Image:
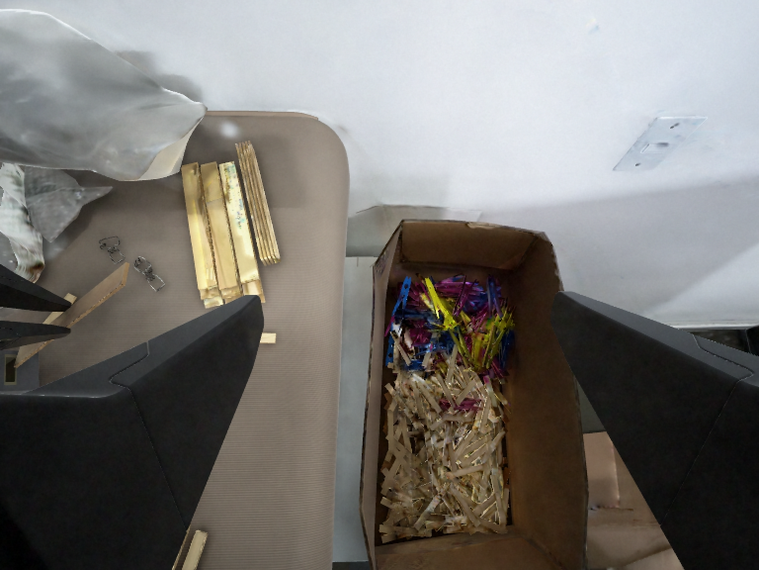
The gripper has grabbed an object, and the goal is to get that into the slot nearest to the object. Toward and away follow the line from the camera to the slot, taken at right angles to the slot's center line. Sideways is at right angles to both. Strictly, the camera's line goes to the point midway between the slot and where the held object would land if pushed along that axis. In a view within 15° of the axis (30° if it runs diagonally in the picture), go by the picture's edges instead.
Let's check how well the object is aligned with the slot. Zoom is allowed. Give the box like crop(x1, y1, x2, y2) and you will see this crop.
crop(0, 320, 100, 420)
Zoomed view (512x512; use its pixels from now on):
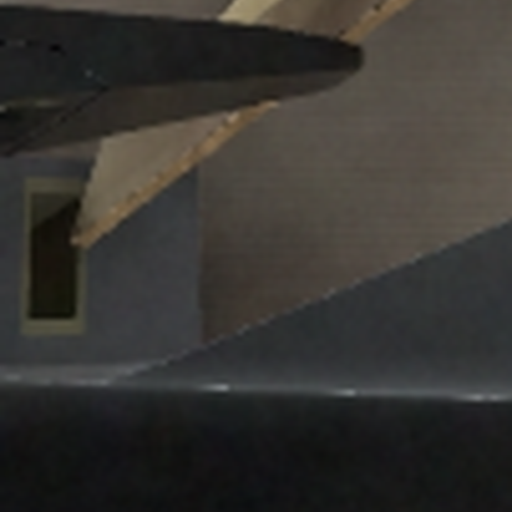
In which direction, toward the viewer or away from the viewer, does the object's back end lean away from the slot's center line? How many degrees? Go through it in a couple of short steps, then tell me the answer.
Leading end at (95, 192)
50 mm back along its center line: (232, 86)
If it were straight, that would be at (269, 68)
The difference has a component of 37.3 px toward the viewer
At about 6.27 px/mm, that's 37.3 / 6.27 = 5.9 mm
Its back end leans asin(5.9 / 50) = 7° that way, so its leading end points away from the viewer
So: Toward, 7°
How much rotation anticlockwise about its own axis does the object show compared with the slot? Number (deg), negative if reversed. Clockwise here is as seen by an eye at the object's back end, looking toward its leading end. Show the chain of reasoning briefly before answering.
Across its leading end, its midline runs from (85, 191) to (104, 194)
Matched to the slot, that would run from (85, 192) to (105, 192)
So it's rolled about 12° clockwise
So: -12
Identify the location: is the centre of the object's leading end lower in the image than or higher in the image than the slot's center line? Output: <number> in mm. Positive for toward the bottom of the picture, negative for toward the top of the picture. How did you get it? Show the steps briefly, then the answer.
Leading end at (95, 192), slot at (54, 255)
Gap along the axis ≈ 16.9 mm
Pushed straight in, it lands at (39, 232)
Its miss has a component of 28.1 px toward the top of the picture
Scale that way ≈ 6.54 px/mm
Offset = 28.1 / 6.54 = 4.3 mm
So: -4.3
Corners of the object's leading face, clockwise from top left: (103, 139), (121, 142), (87, 247), (68, 244)
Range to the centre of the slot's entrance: 47.0 cm
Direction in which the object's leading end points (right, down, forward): [-0.82, 0.42, 0.39]
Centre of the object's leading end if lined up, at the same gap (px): (109, 215)
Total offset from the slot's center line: 4.6 mm
